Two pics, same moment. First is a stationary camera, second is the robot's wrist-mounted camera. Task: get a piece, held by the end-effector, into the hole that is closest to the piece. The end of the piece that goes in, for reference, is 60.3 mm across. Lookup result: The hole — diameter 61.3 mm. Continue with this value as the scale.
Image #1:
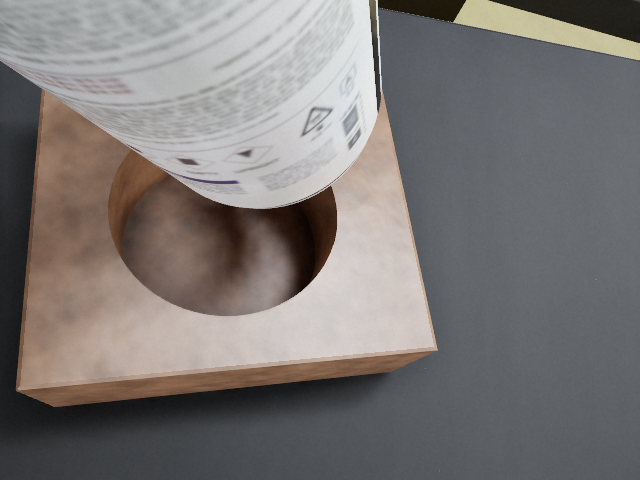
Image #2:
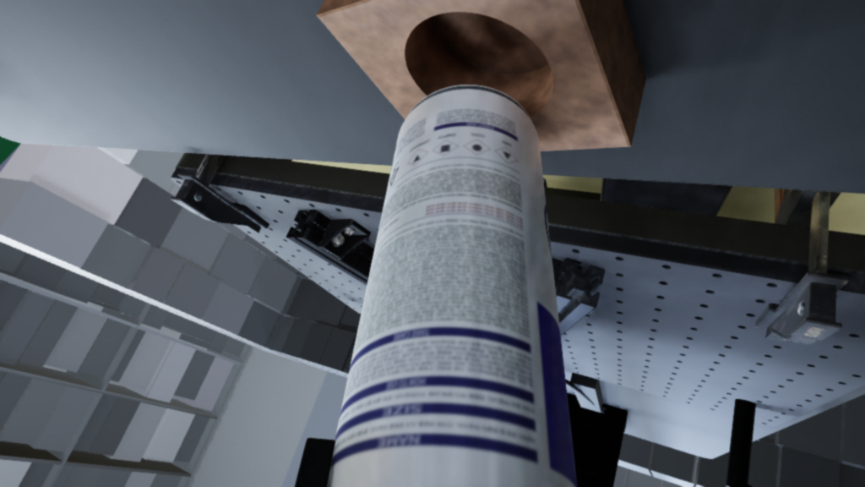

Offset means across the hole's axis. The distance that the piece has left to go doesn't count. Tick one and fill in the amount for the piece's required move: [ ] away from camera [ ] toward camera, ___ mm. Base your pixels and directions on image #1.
Toward camera, 24 mm

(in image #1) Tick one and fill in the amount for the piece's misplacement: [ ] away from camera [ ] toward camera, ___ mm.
Away from camera, 24 mm

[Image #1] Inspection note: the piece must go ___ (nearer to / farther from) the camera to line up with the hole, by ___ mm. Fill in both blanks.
Nearer to, 24 mm

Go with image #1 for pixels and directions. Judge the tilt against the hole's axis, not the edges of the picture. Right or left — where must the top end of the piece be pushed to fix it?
It must be pushed to the right.

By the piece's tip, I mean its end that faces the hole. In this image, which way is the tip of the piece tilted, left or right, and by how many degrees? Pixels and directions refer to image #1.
Right, 19 degrees

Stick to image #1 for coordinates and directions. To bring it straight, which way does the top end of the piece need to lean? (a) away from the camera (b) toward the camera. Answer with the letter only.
a

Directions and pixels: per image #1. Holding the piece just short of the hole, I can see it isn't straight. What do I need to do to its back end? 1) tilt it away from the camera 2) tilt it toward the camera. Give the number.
1

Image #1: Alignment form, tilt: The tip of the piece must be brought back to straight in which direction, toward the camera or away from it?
The tip must be brought back 17° toward the camera.

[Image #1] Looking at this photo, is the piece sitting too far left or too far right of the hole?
It's sitting too far right.

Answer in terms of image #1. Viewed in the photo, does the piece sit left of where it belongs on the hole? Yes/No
No

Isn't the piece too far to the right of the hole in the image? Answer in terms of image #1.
Yes
